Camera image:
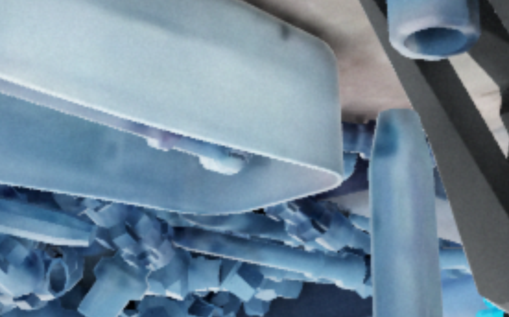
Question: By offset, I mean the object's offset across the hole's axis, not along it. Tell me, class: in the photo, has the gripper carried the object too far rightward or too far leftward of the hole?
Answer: It has carried it too far leftward.

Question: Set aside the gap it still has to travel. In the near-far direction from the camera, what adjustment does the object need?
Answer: Move it nearer the camera.

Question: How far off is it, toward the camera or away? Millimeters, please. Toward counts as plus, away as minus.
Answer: -2.5 mm
